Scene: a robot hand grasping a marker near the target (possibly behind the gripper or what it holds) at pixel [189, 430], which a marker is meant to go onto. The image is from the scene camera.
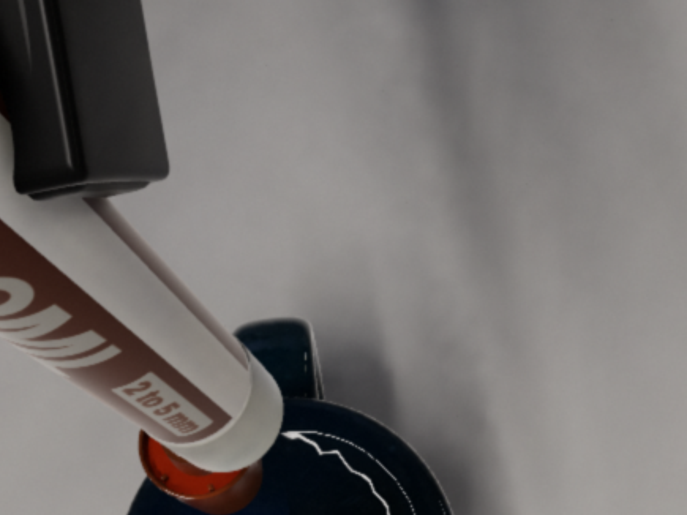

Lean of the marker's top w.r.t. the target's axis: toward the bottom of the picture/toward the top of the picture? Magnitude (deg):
1 deg down

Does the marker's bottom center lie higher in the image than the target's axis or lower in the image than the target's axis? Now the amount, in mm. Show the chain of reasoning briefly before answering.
Bottom at x=227, y=415, target at x=189, y=430
Gap along the axis ≈ 2.3 mm
Pushed straight on, it lands at x=229, y=419
Its miss has a component of 9.8 px toward the top of the picture
Scale that way ≈ 6.3 px/mm
Offset = 9.8 / 6.3 = 1.6 mm
So: 1.6 mm higher

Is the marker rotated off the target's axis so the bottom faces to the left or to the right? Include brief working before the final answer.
Bottom at x=227, y=415
50 mm back along its center line: x=72, y=283
If it were straight, that would be at x=144, y=269
The difference has a component of 73.2 px to the left
At about 9.51 px/mm, that's 73.2 / 9.51 = 7.7 mm
Its top leans asin(7.7 / 50) = 9° that way, so its bottom points to the right
So: right

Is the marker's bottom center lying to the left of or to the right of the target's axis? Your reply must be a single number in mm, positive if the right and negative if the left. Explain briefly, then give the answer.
Bottom at x=227, y=415, target at x=189, y=430
Gap along the axis ≈ 2.3 mm
Pushed straight on, it lands at x=229, y=419
Its miss has a component of 39.4 px to the right
Scale that way ≈ 6.48 px/mm
Offset = 39.4 / 6.48 = 6.1 mm
So: 6.1

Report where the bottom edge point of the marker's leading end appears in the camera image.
x=226, y=473

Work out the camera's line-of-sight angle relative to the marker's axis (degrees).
25

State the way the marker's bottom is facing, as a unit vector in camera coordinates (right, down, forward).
[0.26, 0.30, 0.92]

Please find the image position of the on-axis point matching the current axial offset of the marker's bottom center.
x=186, y=426
